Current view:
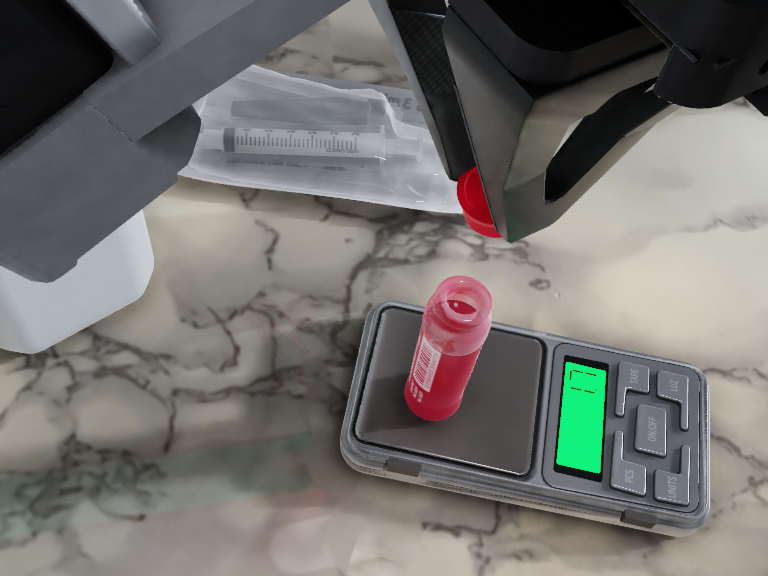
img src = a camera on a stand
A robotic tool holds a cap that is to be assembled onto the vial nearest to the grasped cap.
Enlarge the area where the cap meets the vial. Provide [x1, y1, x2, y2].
[310, 90, 540, 320]
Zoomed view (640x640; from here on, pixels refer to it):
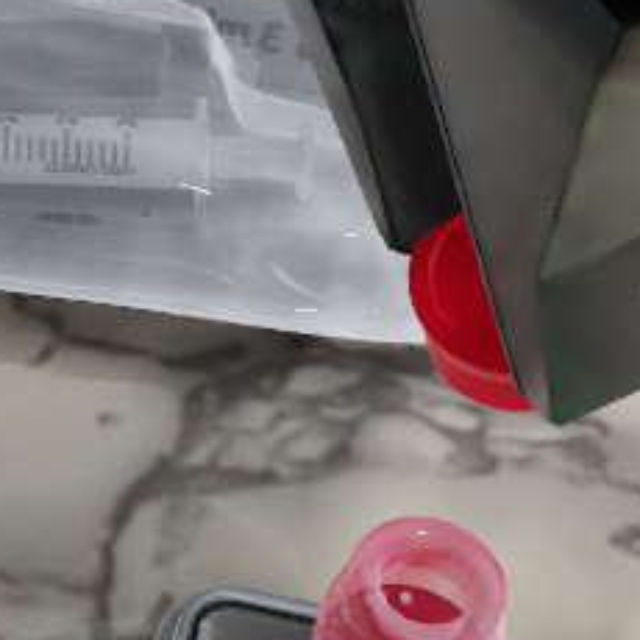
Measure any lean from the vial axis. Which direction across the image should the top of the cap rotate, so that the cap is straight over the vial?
Right
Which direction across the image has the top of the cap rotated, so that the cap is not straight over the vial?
Left
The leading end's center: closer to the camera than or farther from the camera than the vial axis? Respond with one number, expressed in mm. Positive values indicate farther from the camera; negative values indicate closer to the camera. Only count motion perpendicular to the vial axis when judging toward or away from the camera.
3.6
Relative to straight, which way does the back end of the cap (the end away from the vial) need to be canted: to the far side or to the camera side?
Far side
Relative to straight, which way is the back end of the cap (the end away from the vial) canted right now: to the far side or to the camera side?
Camera side
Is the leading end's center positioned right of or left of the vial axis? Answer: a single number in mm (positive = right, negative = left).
1.0
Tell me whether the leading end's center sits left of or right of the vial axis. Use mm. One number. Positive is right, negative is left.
1.0
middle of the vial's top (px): (427, 579)
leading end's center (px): (521, 329)
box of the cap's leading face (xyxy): [425, 248, 617, 413]
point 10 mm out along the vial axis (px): (446, 523)
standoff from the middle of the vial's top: 35.3 mm
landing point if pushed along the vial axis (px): (447, 553)
